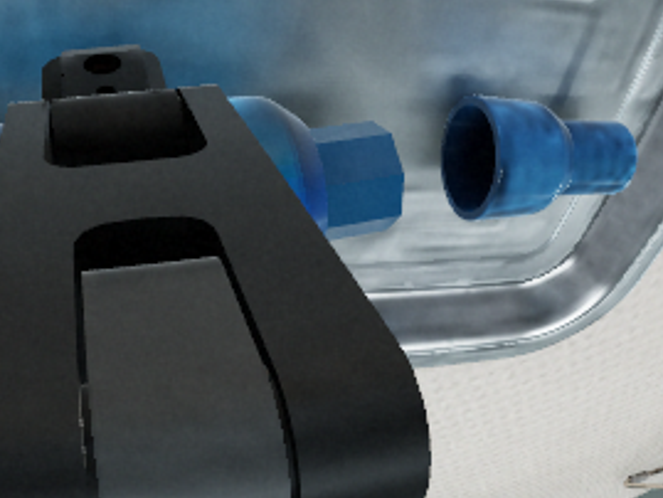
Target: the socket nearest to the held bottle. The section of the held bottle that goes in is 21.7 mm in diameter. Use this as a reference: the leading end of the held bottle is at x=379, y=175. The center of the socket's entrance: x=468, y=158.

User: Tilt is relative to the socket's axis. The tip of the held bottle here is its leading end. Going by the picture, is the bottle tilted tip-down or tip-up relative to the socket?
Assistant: tip-up
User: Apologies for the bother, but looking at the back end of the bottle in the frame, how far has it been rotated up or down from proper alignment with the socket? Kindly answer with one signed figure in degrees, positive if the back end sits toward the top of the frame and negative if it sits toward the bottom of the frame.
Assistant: -9°
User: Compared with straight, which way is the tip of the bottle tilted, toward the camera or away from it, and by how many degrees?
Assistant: Away from the camera, 3°
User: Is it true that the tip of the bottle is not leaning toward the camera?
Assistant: Yes
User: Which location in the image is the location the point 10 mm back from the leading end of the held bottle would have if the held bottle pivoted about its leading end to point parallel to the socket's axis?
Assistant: x=335, y=175
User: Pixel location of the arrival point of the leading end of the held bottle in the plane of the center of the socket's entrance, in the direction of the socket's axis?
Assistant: x=478, y=175
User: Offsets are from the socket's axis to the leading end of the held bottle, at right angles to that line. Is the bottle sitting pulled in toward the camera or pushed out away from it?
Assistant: Pulled in toward the camera, 4.9 mm.
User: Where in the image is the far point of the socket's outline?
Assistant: x=443, y=158
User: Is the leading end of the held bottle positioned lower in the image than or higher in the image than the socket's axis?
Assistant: Lower
